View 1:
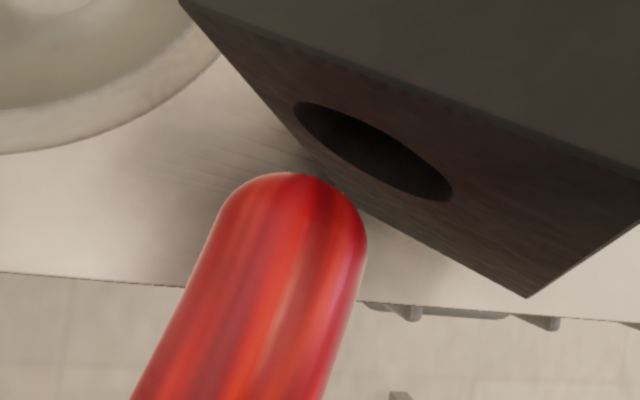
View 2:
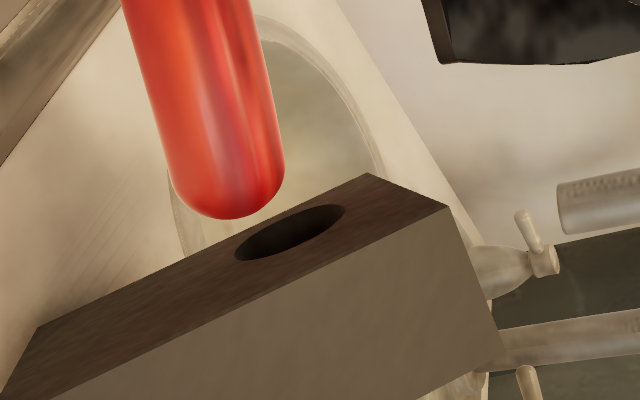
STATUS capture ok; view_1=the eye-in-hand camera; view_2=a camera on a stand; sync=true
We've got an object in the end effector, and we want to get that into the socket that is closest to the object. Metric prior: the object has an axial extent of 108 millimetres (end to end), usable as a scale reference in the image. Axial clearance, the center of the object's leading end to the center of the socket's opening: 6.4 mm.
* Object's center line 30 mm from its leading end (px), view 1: (236,345)
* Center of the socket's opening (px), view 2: (289,230)
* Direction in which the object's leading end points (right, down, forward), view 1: [0.47, -0.84, 0.26]
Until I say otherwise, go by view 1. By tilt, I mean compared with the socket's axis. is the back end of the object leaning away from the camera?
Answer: no
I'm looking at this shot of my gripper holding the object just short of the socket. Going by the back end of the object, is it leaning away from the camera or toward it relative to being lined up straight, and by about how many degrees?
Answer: Toward the camera, 10°
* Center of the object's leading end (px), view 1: (325,185)
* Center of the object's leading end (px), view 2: (243,214)
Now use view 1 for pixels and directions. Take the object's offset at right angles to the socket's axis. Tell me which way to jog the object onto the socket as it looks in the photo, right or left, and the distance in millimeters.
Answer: Right, 3.6 millimeters
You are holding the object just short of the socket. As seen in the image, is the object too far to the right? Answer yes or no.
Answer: No
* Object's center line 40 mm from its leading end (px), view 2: (191,41)
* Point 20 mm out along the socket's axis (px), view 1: (301,267)
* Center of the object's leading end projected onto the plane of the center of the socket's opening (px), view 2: (254,239)
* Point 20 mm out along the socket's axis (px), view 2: (252,148)
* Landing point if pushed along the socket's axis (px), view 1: (344,155)
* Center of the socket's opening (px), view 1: (370,154)
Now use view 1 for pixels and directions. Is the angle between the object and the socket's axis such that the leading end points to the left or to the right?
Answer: Left
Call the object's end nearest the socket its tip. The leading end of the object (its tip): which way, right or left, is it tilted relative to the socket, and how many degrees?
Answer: Left, 3°
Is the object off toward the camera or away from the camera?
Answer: away from the camera
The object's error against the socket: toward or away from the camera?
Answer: Away
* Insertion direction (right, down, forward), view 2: [0.39, 0.89, 0.22]
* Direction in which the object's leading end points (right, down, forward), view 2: [0.24, 0.92, 0.30]
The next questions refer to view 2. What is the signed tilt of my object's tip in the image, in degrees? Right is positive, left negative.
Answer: -8°
